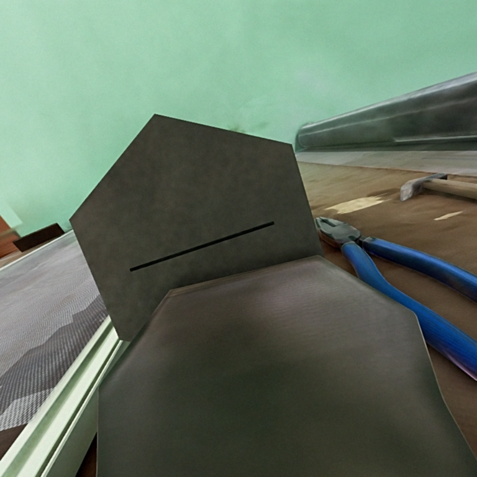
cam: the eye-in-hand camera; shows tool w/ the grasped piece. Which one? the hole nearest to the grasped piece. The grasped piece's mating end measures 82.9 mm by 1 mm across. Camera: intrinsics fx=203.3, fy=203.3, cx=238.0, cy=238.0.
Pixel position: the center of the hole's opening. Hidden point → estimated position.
(201, 246)
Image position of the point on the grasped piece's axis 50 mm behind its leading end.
(251, 321)
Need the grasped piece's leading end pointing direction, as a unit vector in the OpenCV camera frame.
[-0.02, -0.11, 0.99]
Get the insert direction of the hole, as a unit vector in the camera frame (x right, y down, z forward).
[-0.01, -0.11, 0.99]
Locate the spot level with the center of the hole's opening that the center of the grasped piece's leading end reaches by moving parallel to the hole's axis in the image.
(243, 271)
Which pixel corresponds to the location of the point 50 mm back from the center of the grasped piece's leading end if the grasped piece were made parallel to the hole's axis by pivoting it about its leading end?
(250, 319)
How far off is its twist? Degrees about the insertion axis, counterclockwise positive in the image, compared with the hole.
-5
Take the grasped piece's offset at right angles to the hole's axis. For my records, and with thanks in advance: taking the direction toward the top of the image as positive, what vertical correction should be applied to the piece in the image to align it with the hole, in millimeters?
+14 mm
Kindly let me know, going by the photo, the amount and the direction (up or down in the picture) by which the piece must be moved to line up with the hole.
Up, 14 mm
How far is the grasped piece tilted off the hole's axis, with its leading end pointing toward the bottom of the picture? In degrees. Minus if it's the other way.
-1
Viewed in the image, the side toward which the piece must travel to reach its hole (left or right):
Left
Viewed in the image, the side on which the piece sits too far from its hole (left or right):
Right
